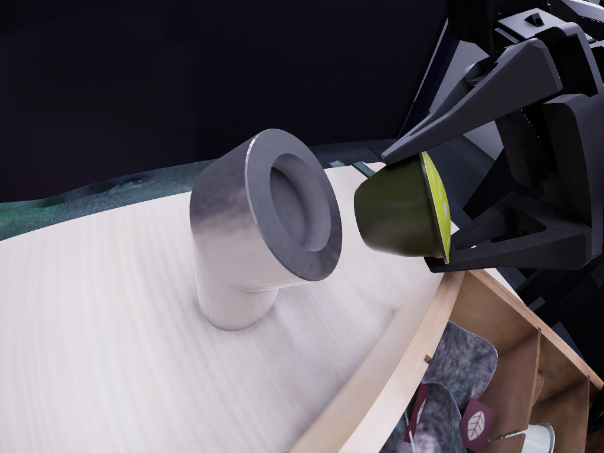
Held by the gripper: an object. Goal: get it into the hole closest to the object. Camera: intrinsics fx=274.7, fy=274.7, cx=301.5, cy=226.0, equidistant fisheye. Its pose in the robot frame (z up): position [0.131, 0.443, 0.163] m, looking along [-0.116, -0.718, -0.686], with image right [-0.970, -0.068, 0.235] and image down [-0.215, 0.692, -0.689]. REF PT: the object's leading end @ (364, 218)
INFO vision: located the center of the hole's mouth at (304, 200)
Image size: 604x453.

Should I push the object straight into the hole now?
Not yet. Swing the object's back end 4 deg up in the image, pivoting on its leading end. Shift the object 16 mm up in the image and 17 mm closer to the camera. Then guide it straight in.
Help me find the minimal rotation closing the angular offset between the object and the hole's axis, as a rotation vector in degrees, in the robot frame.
[2, 3, 1]
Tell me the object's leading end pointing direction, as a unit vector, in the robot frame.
[0.71, -0.17, -0.69]
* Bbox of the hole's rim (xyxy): [269, 153, 330, 251]
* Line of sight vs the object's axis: 72 deg
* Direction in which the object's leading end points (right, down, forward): [-0.83, 0.20, 0.51]
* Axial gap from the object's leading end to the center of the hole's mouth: 18 mm
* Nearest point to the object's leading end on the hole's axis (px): (339, 187)
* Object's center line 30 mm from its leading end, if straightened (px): (425, 200)
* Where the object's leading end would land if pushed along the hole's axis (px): (331, 228)
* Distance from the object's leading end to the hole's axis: 24 mm
